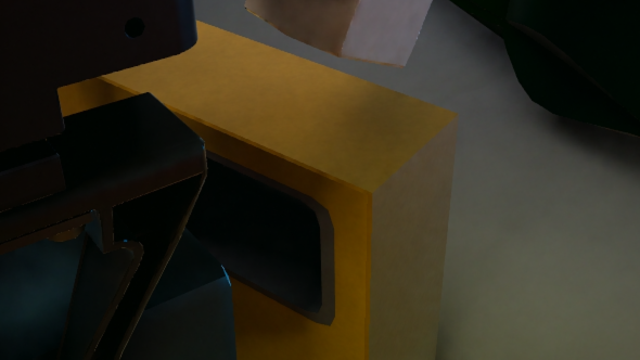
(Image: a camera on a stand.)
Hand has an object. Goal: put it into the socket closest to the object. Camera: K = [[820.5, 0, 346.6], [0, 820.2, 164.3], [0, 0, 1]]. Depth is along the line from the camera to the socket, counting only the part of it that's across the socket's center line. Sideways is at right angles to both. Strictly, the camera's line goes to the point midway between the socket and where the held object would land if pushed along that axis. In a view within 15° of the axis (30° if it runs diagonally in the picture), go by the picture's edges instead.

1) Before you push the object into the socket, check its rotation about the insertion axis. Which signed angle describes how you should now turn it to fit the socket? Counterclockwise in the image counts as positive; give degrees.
-3°
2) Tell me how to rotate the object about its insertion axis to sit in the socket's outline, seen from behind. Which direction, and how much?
Clockwise, 3 degrees
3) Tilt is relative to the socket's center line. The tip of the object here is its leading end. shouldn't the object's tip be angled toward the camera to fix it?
no
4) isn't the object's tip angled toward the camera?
yes
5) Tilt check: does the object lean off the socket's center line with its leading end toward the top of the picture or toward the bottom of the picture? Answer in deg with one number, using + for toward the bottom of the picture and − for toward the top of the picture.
16
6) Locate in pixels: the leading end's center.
(181, 263)
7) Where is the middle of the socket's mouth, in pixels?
(227, 220)
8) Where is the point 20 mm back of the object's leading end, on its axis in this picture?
(98, 297)
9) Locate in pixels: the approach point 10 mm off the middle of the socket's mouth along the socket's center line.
(199, 243)
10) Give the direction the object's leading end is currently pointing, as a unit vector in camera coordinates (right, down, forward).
[0.80, -0.31, 0.52]
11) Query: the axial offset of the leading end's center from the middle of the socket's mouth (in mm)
18
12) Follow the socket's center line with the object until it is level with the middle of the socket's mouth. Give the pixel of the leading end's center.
(233, 222)
